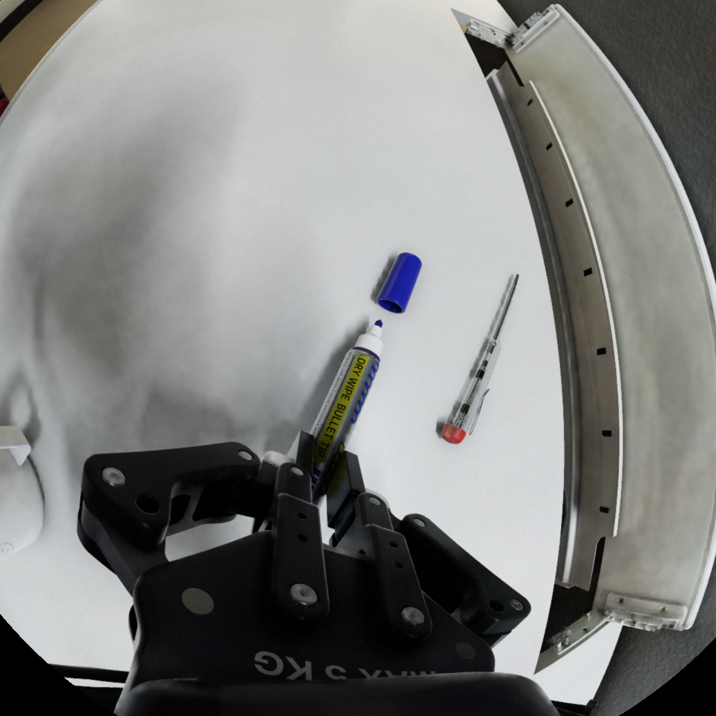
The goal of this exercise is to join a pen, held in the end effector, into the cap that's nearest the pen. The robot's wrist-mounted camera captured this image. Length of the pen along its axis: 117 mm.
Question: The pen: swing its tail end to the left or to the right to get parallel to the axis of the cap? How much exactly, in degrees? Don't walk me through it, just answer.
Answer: Left, 0.7°
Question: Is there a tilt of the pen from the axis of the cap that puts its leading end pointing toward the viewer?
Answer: No
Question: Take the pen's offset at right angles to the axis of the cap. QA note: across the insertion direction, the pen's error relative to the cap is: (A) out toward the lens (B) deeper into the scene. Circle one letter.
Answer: A
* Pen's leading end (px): x=380, y=319
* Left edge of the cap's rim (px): x=378, y=301
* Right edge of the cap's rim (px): x=401, y=311
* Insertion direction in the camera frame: [0.39, -0.85, 0.34]
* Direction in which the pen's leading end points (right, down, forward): [0.36, -0.77, 0.53]
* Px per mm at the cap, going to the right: 1.6
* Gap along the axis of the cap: 12 mm
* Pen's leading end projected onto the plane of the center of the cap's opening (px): x=388, y=301
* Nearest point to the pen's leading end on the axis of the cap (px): x=382, y=323
